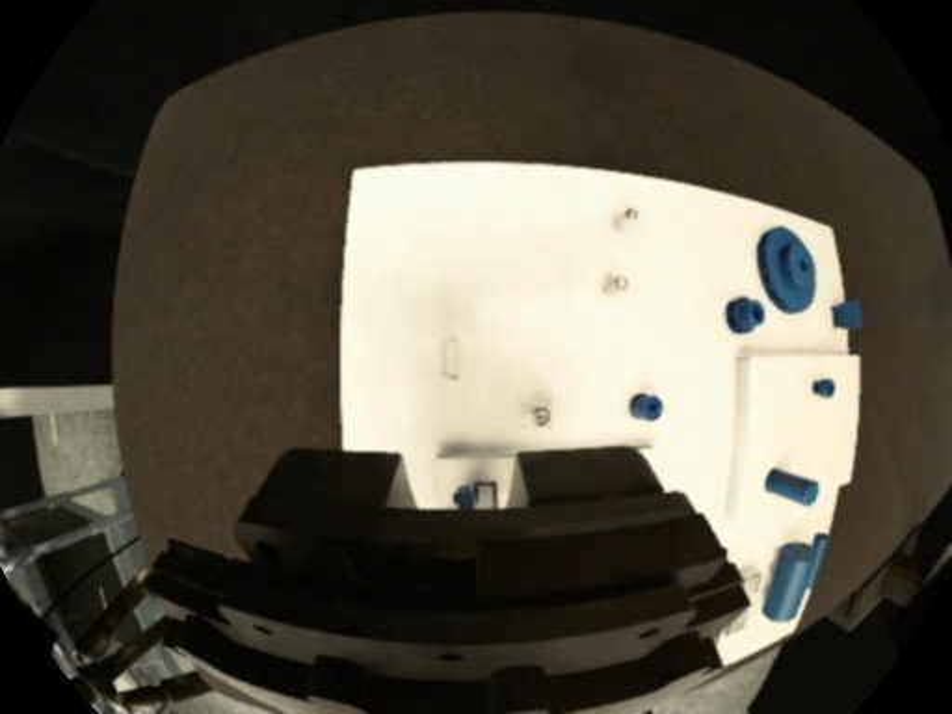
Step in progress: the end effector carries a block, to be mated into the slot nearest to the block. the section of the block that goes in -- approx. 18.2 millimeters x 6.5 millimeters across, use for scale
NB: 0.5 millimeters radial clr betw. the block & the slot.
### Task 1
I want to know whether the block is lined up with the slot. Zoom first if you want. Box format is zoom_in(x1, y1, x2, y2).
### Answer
zoom_in(370, 400, 560, 590)
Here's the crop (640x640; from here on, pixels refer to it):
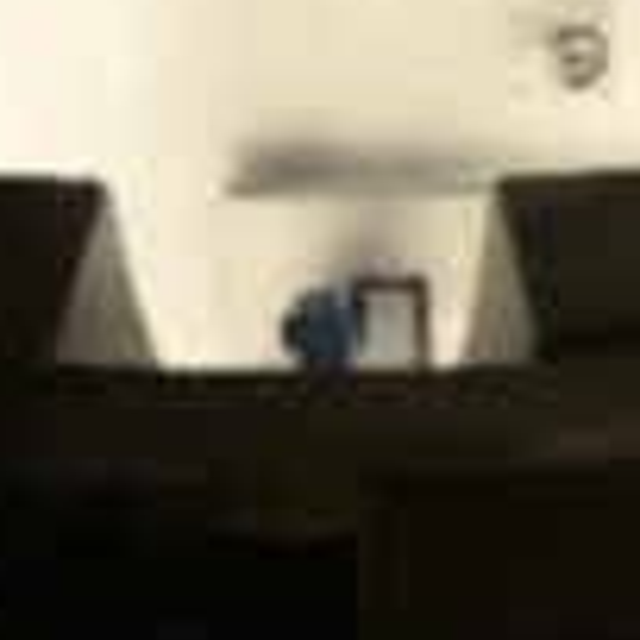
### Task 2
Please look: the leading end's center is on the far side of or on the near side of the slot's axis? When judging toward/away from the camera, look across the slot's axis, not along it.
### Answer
Near side
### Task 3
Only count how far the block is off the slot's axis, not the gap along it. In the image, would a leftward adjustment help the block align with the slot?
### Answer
No
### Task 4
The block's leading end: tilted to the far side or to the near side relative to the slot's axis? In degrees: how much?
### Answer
Hard to tell from this view: somewhere between 20° to the near side and 13° to the far side. I'd look again from closer, or from another side.
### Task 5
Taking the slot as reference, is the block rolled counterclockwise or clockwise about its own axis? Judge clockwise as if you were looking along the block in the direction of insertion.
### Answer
Counterclockwise
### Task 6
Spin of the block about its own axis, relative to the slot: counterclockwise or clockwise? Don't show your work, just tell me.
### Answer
Counterclockwise
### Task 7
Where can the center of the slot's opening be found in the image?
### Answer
[390, 349]
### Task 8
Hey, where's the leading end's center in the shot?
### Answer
[327, 346]
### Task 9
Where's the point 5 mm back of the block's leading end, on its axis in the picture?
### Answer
[327, 360]
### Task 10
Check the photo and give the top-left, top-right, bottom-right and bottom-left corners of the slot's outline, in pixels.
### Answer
[364, 290], [416, 289], [415, 406], [365, 407]
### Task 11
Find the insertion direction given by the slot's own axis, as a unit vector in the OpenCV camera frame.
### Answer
[-0.01, 0.03, 1.00]
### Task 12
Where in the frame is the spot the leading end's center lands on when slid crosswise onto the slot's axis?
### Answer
[391, 359]
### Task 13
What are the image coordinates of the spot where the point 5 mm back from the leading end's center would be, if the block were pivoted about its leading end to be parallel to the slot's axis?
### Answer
[326, 358]
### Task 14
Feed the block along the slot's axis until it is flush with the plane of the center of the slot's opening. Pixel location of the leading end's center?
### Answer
[327, 336]
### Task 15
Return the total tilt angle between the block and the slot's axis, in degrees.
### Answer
4°
